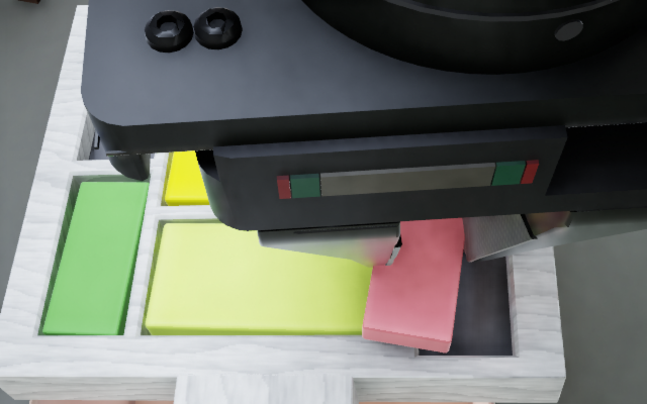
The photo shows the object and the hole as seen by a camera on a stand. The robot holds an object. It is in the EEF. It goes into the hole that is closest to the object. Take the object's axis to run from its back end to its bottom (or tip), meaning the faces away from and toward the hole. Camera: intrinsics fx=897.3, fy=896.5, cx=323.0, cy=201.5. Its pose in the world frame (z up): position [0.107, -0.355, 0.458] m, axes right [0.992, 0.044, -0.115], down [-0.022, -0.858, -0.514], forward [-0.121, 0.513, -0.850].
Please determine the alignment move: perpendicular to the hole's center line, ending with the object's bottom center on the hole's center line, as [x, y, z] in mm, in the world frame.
[10.3, 1.6, 0.0]
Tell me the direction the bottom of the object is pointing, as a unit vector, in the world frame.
[-0.09, 0.04, -1.00]
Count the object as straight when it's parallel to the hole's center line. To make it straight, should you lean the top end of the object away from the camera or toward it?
away
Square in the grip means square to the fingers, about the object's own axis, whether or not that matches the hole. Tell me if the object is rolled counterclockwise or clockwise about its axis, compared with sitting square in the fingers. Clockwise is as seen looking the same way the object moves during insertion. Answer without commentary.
clockwise
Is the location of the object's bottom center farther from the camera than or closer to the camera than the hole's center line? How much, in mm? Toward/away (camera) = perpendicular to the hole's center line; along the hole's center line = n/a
1.7 mm closer
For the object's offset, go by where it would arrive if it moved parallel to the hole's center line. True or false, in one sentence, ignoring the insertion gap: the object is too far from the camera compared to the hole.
False, it is not too far from the camera.
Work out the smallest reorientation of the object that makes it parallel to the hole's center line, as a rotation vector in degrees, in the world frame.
[-2, -5, 0]
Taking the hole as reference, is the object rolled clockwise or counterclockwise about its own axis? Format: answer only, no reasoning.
clockwise
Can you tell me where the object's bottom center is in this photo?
(418, 258)
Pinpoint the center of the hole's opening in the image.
(462, 262)
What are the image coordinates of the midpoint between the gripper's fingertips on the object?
(422, 236)
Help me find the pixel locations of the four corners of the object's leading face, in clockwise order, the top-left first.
(391, 173), (470, 184), (448, 354), (361, 339)
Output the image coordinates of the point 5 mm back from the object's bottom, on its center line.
(419, 249)
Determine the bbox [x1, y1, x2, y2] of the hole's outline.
[414, 178, 517, 355]
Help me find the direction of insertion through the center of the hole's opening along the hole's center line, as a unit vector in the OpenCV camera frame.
[0.11, 0.51, 0.85]
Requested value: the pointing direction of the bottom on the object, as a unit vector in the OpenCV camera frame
[0.03, 0.48, 0.87]
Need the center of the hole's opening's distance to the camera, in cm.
21.2 cm
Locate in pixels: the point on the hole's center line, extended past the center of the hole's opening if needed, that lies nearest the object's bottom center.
(463, 252)
